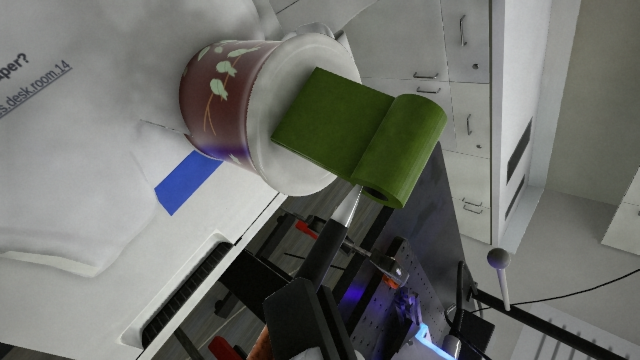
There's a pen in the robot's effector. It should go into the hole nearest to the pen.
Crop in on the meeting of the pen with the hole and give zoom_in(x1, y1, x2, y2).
zoom_in(280, 130, 410, 260)
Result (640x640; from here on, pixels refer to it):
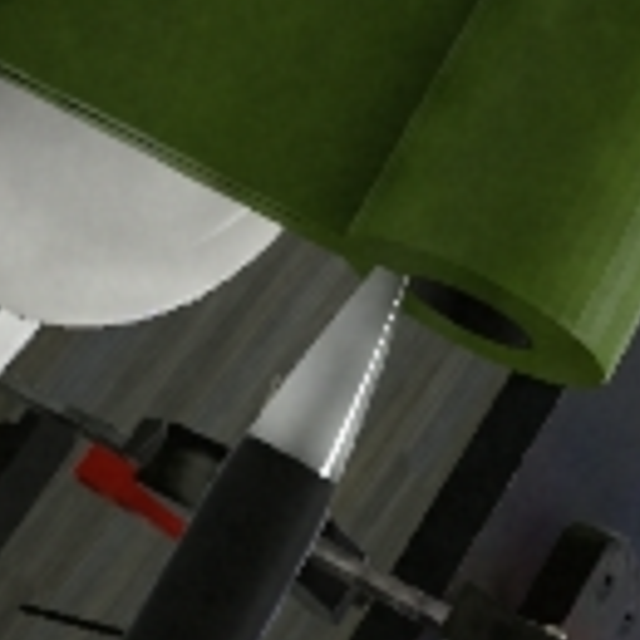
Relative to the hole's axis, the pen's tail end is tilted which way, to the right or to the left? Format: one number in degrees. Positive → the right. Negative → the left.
0
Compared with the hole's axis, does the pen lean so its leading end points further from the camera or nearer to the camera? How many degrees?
4° nearer
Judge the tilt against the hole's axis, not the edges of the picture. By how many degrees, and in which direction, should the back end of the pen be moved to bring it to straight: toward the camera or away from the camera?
4°, toward the camera
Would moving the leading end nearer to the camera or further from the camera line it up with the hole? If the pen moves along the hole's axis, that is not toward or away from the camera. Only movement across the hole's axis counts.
Further
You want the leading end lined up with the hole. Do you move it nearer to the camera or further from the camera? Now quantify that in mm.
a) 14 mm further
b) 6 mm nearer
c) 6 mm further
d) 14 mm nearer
c
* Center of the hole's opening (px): (469, 313)
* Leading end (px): (392, 275)
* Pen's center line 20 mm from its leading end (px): (285, 468)
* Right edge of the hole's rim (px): (526, 344)
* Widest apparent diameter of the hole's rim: 127 px
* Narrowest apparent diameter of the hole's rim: 31 px
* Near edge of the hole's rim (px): (478, 300)
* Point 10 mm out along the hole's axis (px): (419, 405)
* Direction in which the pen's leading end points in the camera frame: [0.50, -0.86, 0.13]
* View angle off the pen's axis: 80°
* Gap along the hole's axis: 2 mm
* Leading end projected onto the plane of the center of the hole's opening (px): (401, 259)
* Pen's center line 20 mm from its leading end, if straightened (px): (285, 467)
